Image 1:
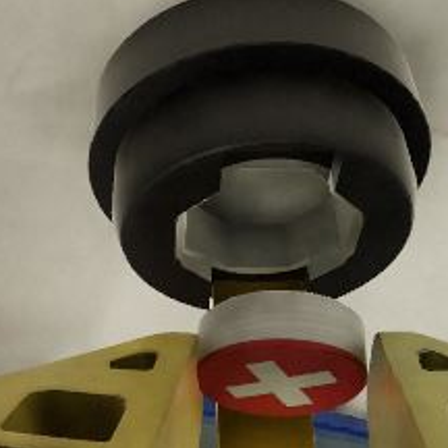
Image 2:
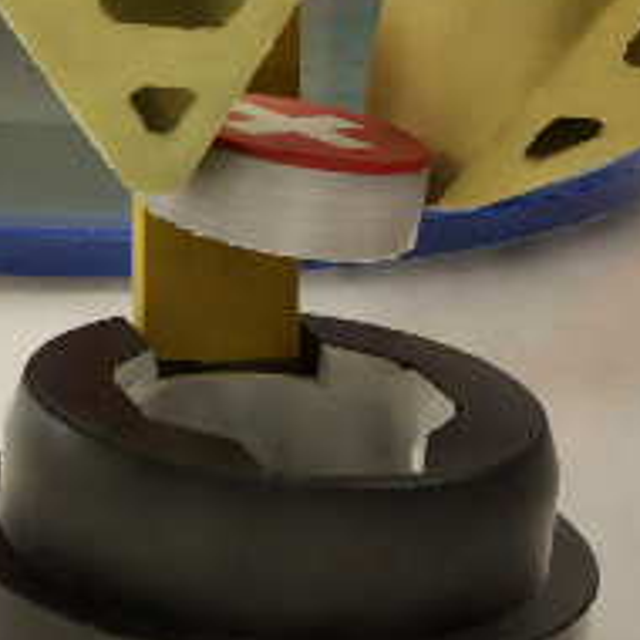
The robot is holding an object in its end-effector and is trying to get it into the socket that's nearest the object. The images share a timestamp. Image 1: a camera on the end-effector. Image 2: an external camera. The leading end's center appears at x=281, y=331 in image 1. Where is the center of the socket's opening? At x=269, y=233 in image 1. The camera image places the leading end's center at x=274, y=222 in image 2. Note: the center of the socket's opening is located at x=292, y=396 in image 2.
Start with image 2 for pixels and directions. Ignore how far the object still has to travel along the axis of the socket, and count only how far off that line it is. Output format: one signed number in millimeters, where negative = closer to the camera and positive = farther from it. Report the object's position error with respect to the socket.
4
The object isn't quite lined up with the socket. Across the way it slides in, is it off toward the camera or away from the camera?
away
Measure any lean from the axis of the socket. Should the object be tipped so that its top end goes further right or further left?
left
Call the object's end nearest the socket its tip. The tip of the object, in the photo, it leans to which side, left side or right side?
left
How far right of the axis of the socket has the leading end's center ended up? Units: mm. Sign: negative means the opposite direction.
-3
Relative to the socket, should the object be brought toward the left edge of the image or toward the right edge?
It should be brought toward the right edge.
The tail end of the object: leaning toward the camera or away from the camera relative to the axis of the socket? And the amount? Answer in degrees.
3° away
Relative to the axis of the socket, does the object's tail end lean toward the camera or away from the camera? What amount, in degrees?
3° away
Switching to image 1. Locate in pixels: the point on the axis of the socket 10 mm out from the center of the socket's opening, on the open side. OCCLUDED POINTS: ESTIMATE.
x=276, y=294
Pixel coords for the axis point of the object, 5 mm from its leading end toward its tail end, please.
x=280, y=364
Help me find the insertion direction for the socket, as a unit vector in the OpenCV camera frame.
[-0.07, -0.62, 0.79]
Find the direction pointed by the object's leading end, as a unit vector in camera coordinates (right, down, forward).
[0.03, -0.62, 0.78]
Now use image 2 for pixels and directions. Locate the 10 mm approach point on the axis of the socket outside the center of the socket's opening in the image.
x=303, y=276
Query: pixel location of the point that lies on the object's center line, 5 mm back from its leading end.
x=286, y=161
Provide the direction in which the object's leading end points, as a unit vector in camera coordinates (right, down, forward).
[-0.14, 0.96, 0.25]
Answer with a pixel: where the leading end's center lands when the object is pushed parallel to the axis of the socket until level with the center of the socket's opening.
x=260, y=375
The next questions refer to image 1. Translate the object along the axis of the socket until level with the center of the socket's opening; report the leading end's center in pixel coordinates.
x=272, y=253
